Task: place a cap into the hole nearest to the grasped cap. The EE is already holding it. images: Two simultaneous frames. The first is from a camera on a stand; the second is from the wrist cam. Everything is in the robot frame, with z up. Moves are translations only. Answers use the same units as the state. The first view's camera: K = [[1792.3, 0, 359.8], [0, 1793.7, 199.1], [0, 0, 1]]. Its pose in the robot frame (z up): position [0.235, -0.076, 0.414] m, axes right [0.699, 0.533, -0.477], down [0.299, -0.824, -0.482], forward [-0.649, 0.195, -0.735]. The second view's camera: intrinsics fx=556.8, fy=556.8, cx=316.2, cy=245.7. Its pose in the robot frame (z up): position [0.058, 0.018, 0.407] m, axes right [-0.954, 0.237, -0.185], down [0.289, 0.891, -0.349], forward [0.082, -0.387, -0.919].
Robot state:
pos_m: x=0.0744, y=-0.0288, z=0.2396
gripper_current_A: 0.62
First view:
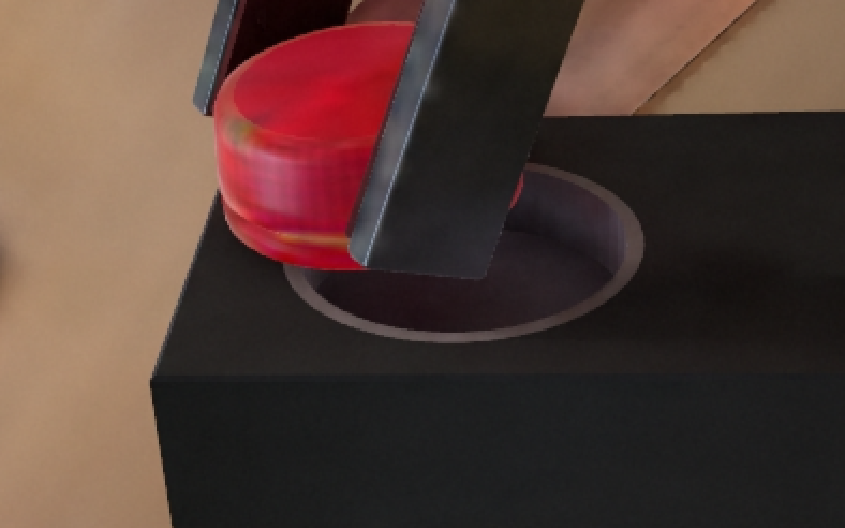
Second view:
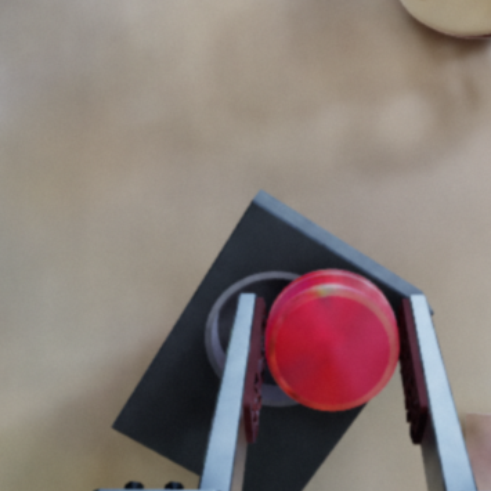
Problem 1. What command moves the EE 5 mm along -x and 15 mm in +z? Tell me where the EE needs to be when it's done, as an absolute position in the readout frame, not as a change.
x=0.0694, y=-0.0288, z=0.2546

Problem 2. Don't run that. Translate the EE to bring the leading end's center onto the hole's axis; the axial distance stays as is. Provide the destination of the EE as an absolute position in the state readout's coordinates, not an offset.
x=0.0922, y=-0.0300, z=0.2405
